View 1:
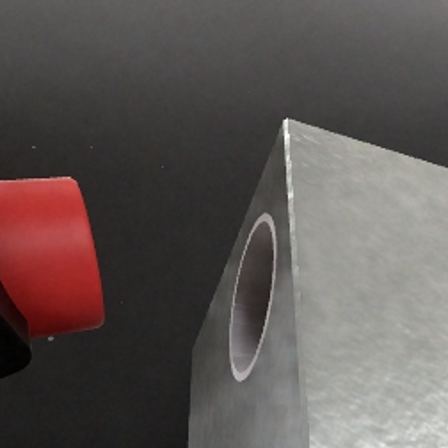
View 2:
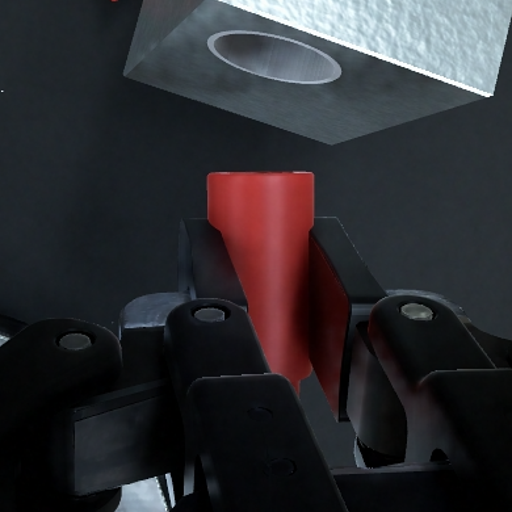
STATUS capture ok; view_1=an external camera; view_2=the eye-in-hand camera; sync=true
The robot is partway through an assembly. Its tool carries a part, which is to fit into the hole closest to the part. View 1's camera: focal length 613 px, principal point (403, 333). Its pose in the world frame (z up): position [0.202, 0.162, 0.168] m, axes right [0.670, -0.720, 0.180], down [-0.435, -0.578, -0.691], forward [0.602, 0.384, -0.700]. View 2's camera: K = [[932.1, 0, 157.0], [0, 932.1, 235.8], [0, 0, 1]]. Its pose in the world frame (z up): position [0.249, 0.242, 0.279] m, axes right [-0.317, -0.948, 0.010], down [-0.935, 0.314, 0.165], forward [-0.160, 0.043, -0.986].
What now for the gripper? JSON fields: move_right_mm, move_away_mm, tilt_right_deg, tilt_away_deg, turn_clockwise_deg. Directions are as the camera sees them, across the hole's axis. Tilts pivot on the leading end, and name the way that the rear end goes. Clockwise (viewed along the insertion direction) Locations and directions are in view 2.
{"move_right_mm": -2.9, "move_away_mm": 4.3, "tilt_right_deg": -15, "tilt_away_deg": -12, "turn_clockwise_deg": 0}

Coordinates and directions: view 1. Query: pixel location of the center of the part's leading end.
(88, 253)

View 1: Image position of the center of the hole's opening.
(250, 297)

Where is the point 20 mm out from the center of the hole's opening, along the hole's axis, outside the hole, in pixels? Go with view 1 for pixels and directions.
(106, 272)

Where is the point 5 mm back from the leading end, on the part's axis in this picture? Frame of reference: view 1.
(43, 258)

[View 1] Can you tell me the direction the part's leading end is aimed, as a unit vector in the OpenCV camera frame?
[0.84, -0.18, 0.51]

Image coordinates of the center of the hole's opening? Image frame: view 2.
(273, 58)

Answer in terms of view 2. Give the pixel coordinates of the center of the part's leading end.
(260, 172)

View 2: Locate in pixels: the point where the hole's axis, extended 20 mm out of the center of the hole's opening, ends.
(247, 160)

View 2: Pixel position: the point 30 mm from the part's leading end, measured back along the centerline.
(260, 337)

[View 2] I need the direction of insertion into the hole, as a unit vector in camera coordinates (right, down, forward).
[0.26, -0.96, 0.10]

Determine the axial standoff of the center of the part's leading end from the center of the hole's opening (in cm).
2.25 cm

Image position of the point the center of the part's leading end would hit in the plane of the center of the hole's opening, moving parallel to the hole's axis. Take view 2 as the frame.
(290, 55)

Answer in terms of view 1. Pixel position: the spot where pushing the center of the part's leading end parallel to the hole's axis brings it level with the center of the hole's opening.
(260, 284)

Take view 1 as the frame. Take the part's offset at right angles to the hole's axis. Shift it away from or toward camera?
Away

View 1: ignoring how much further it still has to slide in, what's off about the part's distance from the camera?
it's too close

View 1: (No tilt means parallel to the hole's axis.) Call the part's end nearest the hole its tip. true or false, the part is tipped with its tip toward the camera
false
